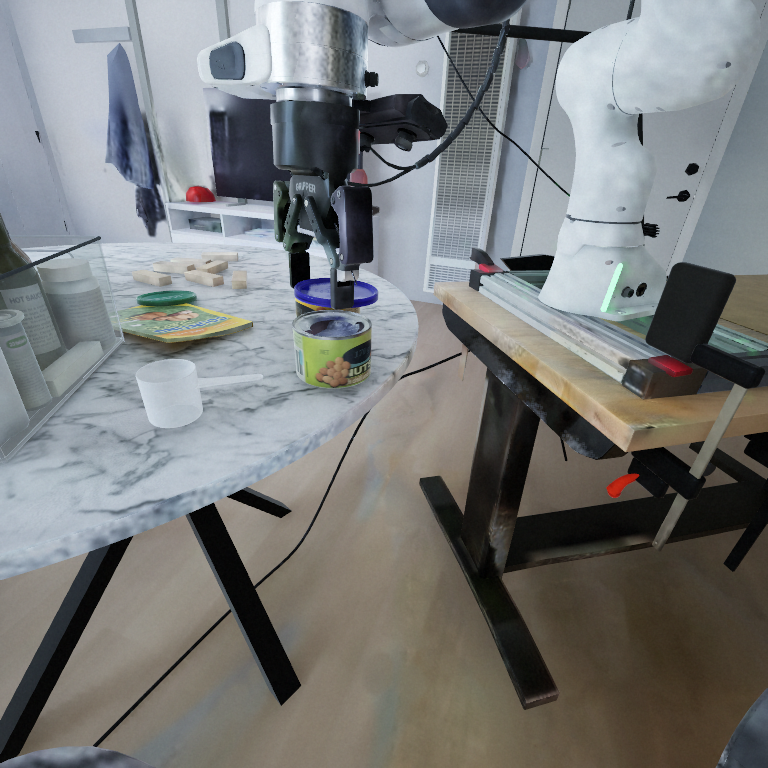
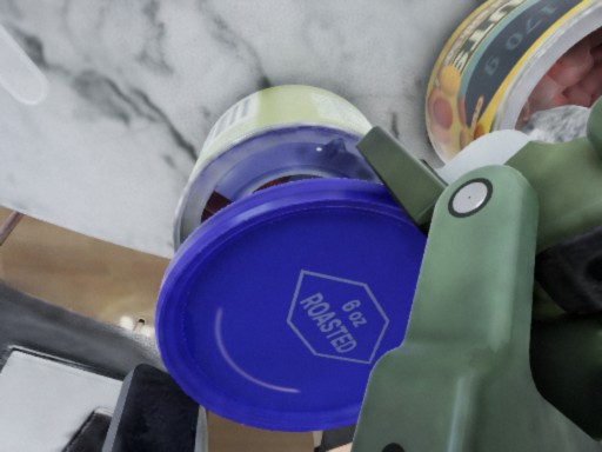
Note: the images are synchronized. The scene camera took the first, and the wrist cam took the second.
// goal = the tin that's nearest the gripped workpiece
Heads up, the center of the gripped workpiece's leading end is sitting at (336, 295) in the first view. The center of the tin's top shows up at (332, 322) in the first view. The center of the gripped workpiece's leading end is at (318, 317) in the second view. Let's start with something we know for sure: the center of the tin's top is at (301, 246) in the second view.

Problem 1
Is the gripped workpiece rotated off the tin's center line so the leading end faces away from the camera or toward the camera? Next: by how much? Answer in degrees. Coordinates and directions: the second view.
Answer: 2 degrees toward
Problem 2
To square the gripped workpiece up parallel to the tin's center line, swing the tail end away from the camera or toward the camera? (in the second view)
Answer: Toward
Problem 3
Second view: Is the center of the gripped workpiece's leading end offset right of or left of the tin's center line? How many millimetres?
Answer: 1.2 mm right
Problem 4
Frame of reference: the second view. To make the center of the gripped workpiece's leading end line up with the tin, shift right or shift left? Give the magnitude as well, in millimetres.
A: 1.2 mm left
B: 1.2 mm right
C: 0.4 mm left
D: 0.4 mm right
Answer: A
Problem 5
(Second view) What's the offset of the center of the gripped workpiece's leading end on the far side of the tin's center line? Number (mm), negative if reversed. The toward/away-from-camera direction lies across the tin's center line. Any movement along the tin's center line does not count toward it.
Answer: 4.9
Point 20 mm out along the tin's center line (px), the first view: (332, 304)
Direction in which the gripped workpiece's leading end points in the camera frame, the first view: [-0.08, 0.88, 0.47]
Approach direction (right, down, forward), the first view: [-0.04, 0.88, 0.48]
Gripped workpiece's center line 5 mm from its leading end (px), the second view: (320, 330)
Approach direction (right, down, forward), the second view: [-0.09, -0.50, 0.86]
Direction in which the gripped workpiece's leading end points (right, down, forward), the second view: [-0.11, -0.53, 0.84]
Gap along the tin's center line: 29.6 mm
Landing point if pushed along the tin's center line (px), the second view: (307, 257)
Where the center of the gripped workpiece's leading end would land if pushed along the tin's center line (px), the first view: (337, 322)
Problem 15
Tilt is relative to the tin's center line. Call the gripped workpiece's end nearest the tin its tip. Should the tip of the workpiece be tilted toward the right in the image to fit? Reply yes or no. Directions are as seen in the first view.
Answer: yes
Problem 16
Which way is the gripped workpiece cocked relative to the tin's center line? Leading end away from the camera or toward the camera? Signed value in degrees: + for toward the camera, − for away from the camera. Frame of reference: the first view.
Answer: 0
